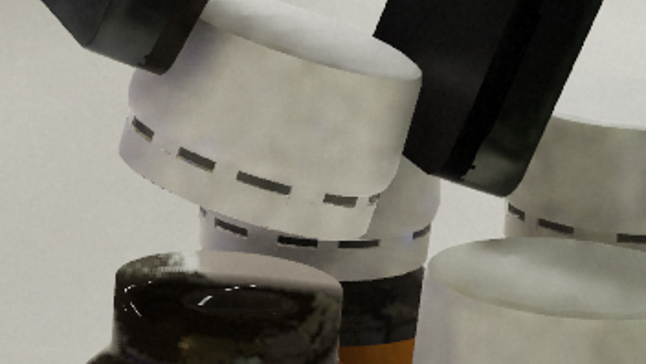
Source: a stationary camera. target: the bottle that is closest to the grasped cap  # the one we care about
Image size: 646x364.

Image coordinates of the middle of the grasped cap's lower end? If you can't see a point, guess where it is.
(242, 189)

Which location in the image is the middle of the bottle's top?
(229, 282)

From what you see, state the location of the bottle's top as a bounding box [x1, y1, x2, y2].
[115, 250, 343, 316]

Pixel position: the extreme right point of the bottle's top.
(344, 290)

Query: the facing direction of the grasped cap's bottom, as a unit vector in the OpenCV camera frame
[-0.31, 0.94, 0.15]

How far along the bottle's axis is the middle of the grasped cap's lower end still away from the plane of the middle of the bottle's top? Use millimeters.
8 mm

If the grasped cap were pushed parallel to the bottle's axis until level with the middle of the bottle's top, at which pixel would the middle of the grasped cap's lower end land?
(235, 291)

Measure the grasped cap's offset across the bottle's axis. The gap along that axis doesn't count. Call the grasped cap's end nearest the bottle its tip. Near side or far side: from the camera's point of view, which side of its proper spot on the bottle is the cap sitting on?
Near side

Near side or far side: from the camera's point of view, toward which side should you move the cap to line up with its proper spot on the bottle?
Far side

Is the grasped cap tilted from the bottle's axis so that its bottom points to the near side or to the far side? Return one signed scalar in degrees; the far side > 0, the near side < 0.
-1
